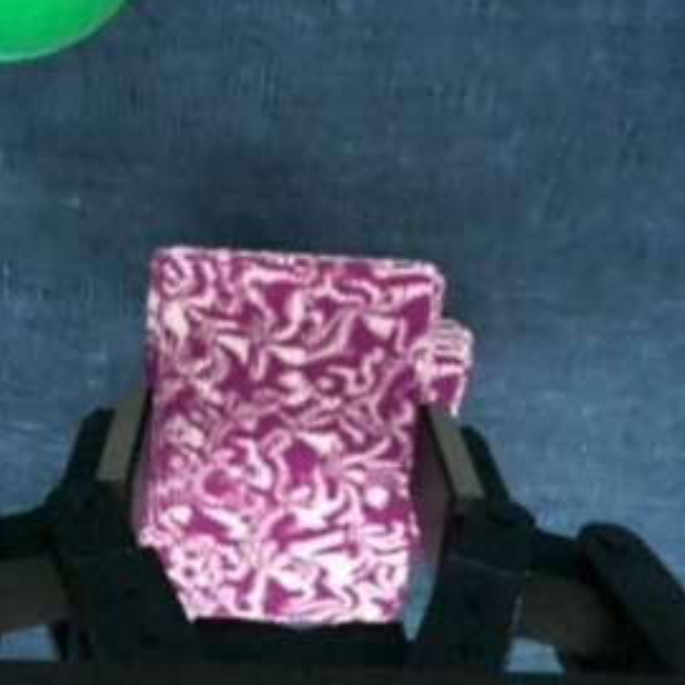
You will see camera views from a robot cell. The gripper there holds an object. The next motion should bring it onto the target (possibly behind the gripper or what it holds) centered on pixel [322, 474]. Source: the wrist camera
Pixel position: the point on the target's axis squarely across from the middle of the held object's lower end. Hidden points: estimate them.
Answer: [318, 544]
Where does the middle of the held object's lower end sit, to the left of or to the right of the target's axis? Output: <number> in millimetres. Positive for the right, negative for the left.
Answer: -10
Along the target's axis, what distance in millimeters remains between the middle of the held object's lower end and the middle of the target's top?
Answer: 29 mm
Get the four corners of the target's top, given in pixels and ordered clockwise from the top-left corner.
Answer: [244, 300], [474, 350], [391, 628], [185, 586]
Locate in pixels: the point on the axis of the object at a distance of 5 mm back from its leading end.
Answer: [283, 450]
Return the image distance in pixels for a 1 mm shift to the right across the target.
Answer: 3.8
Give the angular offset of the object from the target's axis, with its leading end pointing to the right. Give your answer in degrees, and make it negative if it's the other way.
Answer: -6
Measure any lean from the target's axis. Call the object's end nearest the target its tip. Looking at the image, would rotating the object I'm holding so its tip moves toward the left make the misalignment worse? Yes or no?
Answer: Yes
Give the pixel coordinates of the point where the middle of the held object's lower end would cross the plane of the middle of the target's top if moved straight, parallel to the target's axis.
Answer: [290, 378]
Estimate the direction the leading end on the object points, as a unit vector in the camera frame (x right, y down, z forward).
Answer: [-0.08, -0.29, 0.95]
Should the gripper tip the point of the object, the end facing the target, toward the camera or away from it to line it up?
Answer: Toward the camera
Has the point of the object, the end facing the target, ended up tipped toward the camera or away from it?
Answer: Away from it
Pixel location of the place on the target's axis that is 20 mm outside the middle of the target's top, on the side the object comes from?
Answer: [319, 521]
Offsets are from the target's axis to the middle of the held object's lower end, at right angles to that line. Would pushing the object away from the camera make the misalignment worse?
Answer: No
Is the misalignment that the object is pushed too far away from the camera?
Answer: No
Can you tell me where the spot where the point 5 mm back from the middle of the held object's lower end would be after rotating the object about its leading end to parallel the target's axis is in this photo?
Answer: [280, 450]
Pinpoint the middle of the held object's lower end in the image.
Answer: [282, 438]
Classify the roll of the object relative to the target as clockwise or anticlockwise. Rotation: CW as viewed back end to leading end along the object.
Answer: Anticlockwise
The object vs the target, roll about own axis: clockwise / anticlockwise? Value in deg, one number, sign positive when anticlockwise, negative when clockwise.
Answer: 7
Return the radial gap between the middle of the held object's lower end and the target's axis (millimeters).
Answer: 29 mm
